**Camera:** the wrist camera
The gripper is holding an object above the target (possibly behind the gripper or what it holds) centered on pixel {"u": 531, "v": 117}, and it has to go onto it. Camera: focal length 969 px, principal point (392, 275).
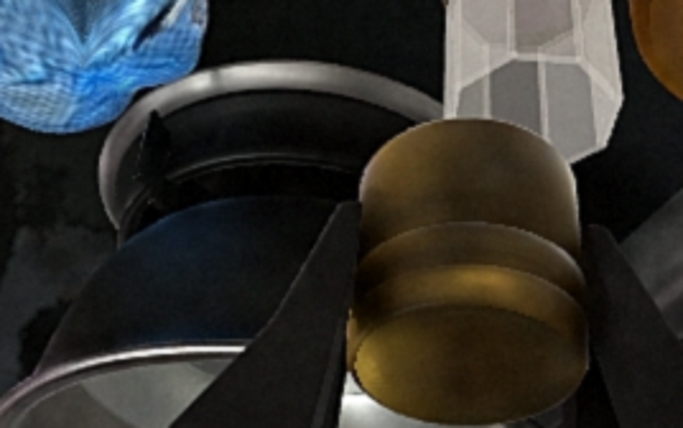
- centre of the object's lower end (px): (466, 193)
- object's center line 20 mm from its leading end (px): (466, 294)
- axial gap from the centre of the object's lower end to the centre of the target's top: 10 mm
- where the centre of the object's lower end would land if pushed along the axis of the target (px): (466, 145)
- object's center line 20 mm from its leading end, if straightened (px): (467, 299)
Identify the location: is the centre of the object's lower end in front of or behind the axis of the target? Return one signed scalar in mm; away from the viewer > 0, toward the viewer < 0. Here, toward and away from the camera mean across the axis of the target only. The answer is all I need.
6
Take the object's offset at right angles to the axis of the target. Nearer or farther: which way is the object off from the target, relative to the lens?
Farther
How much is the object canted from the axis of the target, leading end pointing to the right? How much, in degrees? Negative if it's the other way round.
0
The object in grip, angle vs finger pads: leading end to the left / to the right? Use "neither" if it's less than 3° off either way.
neither
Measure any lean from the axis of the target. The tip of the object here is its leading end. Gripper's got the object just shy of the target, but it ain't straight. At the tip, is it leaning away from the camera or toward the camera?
Away
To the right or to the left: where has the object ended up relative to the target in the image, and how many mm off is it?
To the left, 11 mm
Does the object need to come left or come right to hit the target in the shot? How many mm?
Right, 11 mm
